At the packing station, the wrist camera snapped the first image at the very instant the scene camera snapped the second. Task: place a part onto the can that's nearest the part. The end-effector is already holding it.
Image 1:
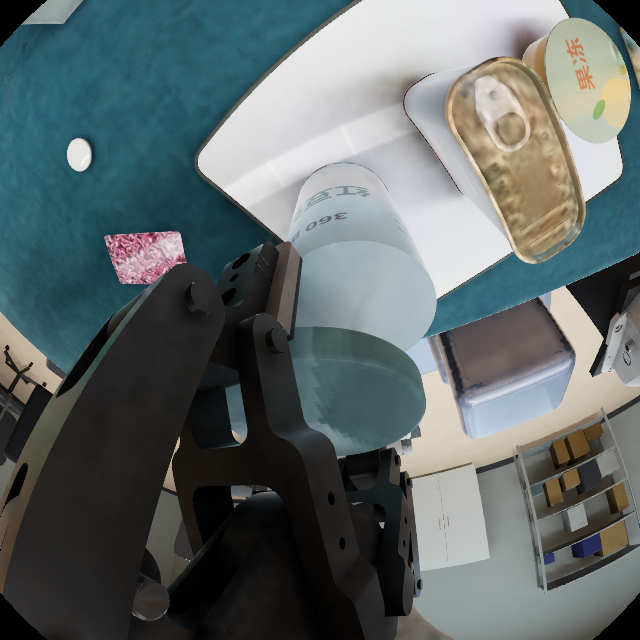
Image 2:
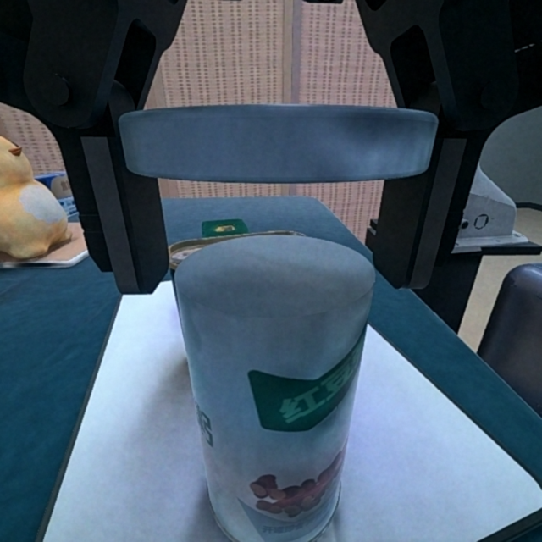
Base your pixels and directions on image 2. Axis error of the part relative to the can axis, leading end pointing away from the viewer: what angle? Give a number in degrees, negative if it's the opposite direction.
0
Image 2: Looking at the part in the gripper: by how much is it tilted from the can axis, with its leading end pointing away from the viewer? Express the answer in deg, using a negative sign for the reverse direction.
0
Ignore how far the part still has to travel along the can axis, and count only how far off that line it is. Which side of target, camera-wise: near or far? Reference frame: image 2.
Near.
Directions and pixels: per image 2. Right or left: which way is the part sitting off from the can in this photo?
right
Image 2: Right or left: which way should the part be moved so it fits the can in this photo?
left
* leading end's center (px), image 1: (319, 396)
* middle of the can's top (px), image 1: (354, 315)
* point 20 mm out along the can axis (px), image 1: (358, 355)
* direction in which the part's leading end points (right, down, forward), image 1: [0.03, -0.69, 0.72]
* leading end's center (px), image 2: (276, 165)
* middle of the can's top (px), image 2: (274, 263)
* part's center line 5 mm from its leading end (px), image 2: (276, 143)
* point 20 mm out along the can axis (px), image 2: (274, 203)
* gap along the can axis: 32 mm
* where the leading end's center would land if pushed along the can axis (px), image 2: (276, 282)
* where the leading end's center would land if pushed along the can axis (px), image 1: (322, 327)
